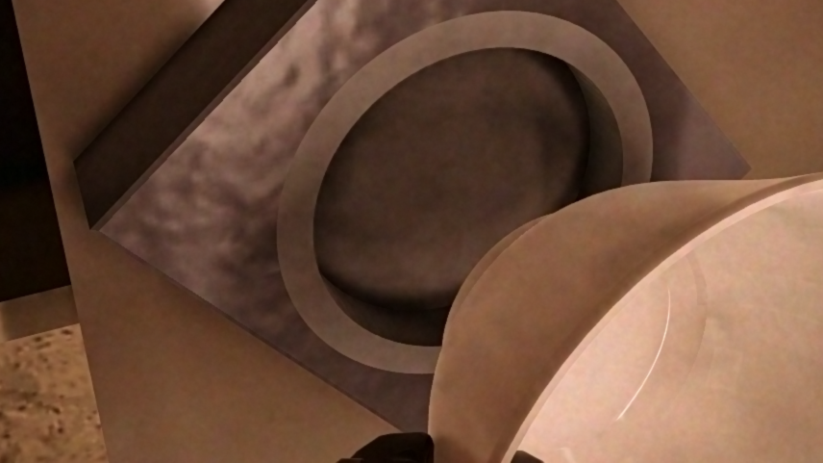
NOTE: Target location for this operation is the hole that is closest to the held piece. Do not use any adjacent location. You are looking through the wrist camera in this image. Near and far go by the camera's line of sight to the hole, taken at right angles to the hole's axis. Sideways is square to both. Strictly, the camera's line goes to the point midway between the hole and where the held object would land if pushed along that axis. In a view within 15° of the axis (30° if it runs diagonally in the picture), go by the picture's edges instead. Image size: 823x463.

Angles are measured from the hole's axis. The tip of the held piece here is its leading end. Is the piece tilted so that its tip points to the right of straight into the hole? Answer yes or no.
no

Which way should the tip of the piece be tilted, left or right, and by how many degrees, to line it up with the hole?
Right, 8 degrees

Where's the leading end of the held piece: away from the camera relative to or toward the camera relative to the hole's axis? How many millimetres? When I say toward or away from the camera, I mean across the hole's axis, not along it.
away, 13 mm

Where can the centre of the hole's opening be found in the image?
[475, 206]

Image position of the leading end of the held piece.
[547, 321]

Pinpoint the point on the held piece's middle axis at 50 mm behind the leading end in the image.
[693, 443]

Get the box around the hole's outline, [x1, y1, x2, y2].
[313, 47, 623, 345]

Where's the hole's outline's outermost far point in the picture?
[552, 299]

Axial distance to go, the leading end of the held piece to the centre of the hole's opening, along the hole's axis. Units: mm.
33 mm

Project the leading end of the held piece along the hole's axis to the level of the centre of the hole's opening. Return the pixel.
[487, 248]

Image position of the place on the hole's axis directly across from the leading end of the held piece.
[535, 276]

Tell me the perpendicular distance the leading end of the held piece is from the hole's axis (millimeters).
14 mm
